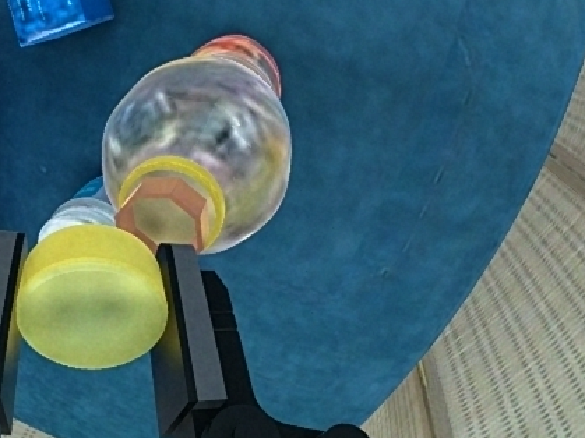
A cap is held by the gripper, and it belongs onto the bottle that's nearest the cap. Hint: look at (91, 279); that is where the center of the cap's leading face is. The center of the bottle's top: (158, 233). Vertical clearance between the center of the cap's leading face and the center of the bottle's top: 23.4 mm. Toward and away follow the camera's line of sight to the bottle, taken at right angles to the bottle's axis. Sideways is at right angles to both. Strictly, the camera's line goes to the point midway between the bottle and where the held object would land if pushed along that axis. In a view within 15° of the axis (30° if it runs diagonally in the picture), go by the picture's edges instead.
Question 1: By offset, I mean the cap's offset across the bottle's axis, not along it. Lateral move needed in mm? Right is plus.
8.0 mm
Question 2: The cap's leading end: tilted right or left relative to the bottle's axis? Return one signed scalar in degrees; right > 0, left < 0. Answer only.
-20
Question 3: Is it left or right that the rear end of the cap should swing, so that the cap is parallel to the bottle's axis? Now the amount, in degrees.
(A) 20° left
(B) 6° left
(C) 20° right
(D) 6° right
A
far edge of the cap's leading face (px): (70, 324)
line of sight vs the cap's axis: 39°
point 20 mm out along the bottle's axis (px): (134, 280)
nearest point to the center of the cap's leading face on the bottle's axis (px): (129, 289)
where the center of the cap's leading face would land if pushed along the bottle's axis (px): (126, 225)
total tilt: 22°
